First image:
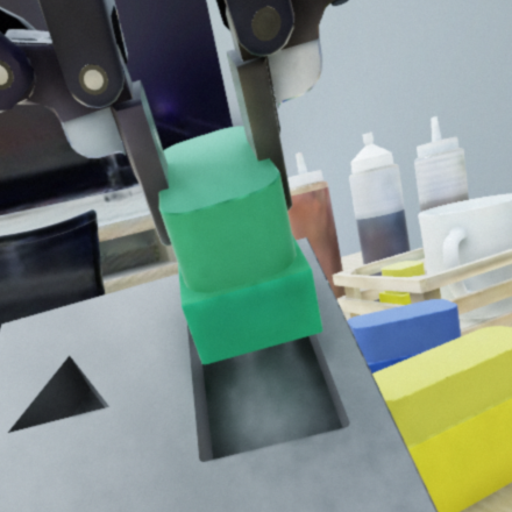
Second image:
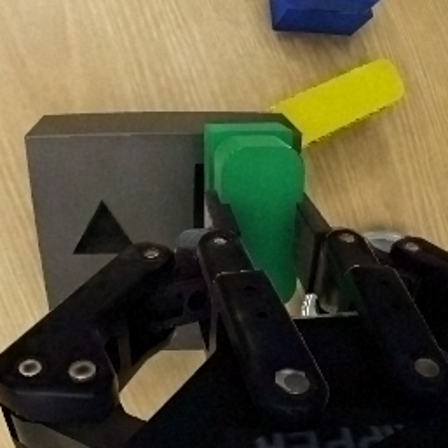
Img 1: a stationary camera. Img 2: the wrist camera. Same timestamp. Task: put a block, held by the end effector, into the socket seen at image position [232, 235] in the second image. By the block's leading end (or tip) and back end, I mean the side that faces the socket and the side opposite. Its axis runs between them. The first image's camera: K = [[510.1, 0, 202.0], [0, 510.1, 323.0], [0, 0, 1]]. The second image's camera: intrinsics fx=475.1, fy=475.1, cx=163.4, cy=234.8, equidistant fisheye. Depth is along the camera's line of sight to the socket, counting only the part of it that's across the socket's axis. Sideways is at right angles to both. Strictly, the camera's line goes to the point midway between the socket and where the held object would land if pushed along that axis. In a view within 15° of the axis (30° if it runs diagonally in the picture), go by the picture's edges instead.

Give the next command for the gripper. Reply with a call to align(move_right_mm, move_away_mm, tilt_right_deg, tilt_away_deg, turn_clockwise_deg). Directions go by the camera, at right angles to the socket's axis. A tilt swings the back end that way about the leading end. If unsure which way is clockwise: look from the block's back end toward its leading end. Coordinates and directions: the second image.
align(-8.8, 18.0, -2, 5, 2)
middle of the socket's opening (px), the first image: (251, 346)
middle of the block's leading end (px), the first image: (244, 287)
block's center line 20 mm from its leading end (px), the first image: (227, 227)
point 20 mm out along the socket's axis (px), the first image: (234, 290)
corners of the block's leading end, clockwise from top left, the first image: (188, 256), (274, 231), (324, 332), (202, 365)
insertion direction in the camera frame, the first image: [0.27, 0.73, 0.62]
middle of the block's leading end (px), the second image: (242, 198)
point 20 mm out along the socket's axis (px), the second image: (239, 258)
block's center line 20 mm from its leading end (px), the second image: (251, 215)
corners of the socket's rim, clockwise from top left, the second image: (194, 163), (278, 163), (264, 296), (191, 297)
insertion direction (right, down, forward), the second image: [-0.01, -0.47, 0.88]
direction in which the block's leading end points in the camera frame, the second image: [-0.01, -0.38, 0.93]
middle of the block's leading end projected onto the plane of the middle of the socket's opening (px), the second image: (240, 193)
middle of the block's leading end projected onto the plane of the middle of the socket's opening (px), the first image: (248, 301)

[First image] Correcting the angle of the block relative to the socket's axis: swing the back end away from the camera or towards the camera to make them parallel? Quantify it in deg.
6 degrees towards

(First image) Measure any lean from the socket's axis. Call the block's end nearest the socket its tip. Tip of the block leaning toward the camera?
Yes
